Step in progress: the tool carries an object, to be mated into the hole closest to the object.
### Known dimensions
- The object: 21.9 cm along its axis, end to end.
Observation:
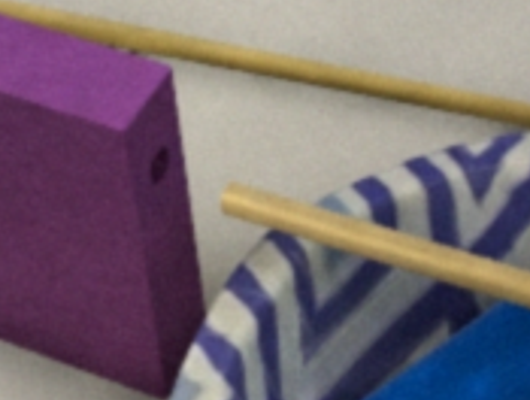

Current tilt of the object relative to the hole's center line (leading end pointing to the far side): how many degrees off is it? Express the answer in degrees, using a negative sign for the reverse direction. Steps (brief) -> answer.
If it were straight, the object would be seen about 68° from end-on
It's seen about 69° from end-on
Its rear end leans 69 - 68 = 1° to the far side, so its leading end points to the near side
Final answer: -1

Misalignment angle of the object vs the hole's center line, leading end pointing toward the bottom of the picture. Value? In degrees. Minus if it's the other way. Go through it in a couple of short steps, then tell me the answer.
Leading end at [226, 196]
30 mm back along its center line: [390, 247]
If it were straight, that would be at [389, 250]
The difference has a component of 3.0 px toward the top of the picture
At about 6.17 px/mm, that's 3.0 / 6.17 = 0.5 mm
Its rear end leans asin(0.5 / 30) = 1° that way, so its leading end points toward the bottom of the picture
Final answer: 1

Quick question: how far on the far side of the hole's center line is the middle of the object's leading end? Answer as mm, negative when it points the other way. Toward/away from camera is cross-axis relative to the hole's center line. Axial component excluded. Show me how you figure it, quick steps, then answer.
Leading end at [226, 196], hole at [159, 165]
Gap along the axis ≈ 15.5 mm
Pushed straight in, it lands at [146, 170]
Its miss has a component of 11.0 px to the near side
Scale that way ≈ 2.37 px/mm
Offset = 11.0 / 2.37 = 4.6 mm
Final answer: -4.6
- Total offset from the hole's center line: 4.9 mm
